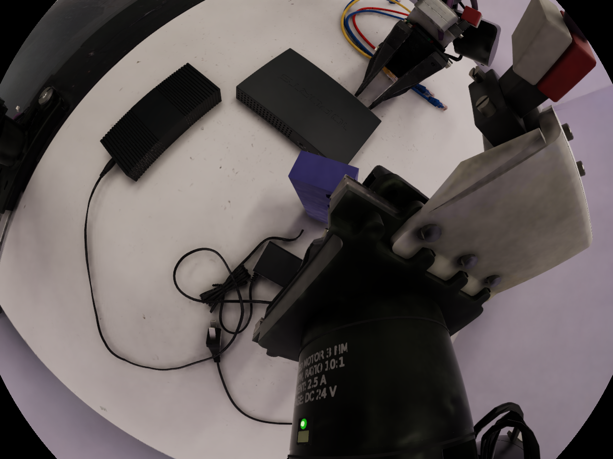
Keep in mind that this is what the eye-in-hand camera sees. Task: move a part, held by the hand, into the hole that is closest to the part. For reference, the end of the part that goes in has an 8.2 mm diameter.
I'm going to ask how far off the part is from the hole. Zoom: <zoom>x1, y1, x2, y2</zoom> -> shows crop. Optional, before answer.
<zoom>280, 160, 380, 260</zoom>
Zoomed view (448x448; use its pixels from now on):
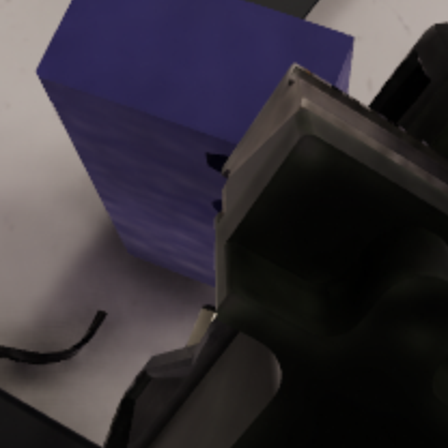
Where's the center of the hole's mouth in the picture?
(241, 215)
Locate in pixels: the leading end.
(216, 310)
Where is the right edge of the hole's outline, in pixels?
(271, 227)
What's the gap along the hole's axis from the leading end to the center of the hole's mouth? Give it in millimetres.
18 mm
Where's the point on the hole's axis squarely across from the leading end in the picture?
(204, 301)
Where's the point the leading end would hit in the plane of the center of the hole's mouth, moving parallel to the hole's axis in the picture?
(253, 224)
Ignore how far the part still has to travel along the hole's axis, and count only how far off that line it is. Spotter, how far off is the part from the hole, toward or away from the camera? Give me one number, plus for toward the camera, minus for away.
-3 mm
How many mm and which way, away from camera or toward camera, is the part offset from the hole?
3 mm away from the camera.
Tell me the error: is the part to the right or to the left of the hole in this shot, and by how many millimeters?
To the right, 3 millimeters
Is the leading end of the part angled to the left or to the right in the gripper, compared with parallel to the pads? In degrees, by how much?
Unclear from this view: somewhere between 34° left and 31° right. I'd look again from closer, or from another side.
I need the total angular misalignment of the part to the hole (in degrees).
2
